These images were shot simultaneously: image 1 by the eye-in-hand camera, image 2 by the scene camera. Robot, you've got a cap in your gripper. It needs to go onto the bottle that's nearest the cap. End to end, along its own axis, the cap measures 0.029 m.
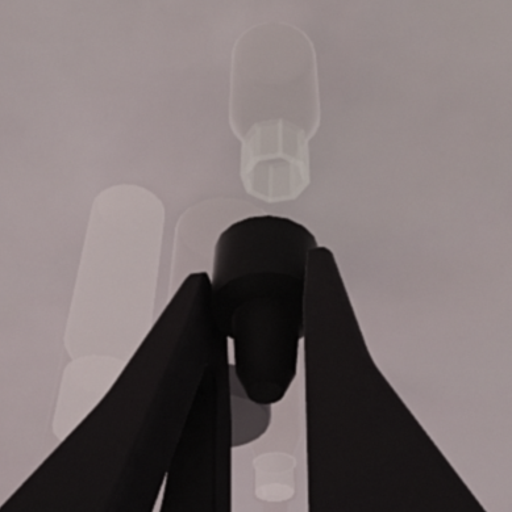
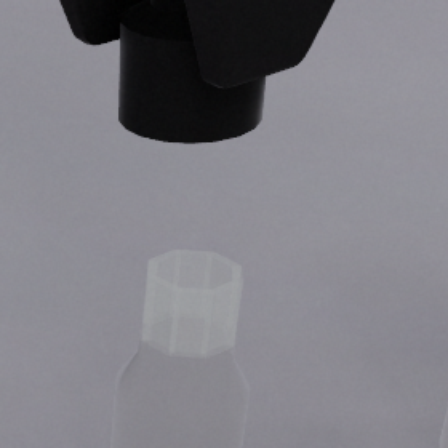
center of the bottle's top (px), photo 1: [274, 178]
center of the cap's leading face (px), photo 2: [189, 116]
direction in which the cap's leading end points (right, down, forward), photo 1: [-0.01, -0.66, 0.76]
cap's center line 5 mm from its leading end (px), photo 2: [191, 79]
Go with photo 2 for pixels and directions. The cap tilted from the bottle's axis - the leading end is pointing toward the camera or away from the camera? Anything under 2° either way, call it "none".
away
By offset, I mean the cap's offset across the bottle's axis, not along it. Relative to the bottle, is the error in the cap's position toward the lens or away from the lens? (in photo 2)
Toward the lens
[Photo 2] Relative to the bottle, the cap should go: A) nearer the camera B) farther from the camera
B
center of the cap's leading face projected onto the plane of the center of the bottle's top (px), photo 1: [266, 161]
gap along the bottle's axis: 24.4 mm
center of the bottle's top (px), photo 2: [195, 270]
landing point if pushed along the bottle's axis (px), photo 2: [172, 282]
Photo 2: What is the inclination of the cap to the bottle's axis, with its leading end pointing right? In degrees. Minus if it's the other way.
2
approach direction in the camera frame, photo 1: [-0.03, -0.69, 0.72]
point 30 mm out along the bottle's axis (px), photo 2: [217, 65]
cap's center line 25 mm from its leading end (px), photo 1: [263, 370]
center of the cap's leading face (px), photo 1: [266, 253]
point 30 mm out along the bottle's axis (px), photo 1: [276, 295]
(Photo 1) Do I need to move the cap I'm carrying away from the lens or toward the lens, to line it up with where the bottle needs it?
I need to move it away from the lens.
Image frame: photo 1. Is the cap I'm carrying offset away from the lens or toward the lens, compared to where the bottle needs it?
It's offset toward the lens.
